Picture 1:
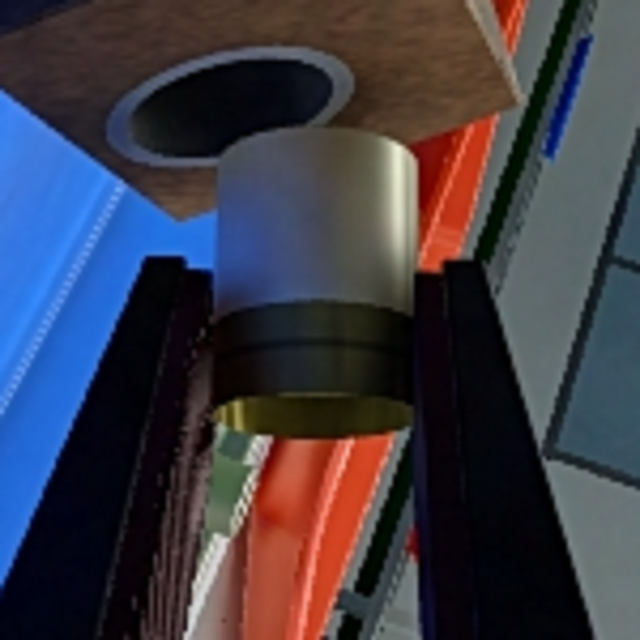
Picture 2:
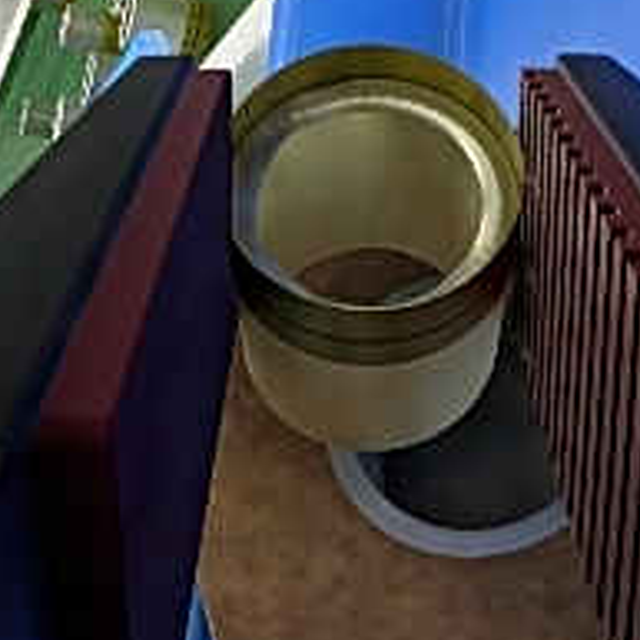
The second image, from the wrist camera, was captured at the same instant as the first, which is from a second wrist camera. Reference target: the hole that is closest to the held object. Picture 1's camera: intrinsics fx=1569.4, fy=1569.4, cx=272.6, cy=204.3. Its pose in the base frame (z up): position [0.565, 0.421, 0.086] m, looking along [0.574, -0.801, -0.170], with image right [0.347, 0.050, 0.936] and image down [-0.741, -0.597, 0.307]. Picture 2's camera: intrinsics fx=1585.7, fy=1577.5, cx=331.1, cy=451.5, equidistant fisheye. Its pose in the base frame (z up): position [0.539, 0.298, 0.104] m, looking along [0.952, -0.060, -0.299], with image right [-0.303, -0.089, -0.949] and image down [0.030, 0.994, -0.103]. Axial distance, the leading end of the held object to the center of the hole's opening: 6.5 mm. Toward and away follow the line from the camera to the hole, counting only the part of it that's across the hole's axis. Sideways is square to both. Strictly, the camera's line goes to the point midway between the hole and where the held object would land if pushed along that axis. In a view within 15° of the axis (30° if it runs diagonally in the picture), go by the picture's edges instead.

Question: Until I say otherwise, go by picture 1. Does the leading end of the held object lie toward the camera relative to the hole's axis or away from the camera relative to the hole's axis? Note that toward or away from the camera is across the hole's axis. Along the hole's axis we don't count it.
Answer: away

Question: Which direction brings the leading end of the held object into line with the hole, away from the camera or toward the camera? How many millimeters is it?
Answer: toward, 6.0 mm

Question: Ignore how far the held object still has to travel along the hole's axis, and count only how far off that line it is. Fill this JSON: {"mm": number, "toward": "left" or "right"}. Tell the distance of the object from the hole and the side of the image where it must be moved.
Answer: {"mm": 8.2, "toward": "left"}

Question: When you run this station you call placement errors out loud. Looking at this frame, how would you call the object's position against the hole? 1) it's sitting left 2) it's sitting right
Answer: 2

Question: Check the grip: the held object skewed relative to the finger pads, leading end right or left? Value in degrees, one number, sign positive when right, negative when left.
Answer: -1

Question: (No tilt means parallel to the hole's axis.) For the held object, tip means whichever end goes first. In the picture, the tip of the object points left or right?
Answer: right

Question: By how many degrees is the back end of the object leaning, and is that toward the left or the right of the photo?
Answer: 13°, toward the left.

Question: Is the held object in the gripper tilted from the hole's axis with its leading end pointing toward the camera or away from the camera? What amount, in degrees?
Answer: 0°
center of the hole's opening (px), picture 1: (231, 110)
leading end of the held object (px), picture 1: (317, 164)
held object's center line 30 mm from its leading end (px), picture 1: (317, 417)
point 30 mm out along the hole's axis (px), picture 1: (288, 356)
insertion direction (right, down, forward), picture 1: [-0.22, -0.90, 0.37]
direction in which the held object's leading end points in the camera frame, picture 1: [0.01, -0.94, 0.35]
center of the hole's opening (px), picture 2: (475, 405)
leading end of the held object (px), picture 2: (370, 333)
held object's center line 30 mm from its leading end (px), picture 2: (369, 170)
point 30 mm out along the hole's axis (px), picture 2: (409, 272)
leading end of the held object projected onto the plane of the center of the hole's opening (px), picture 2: (385, 359)
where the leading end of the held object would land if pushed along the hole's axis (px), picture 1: (304, 114)

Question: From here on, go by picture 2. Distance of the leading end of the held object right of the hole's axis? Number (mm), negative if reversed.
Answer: -5.3

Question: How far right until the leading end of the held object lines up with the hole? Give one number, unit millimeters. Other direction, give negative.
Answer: 5.3
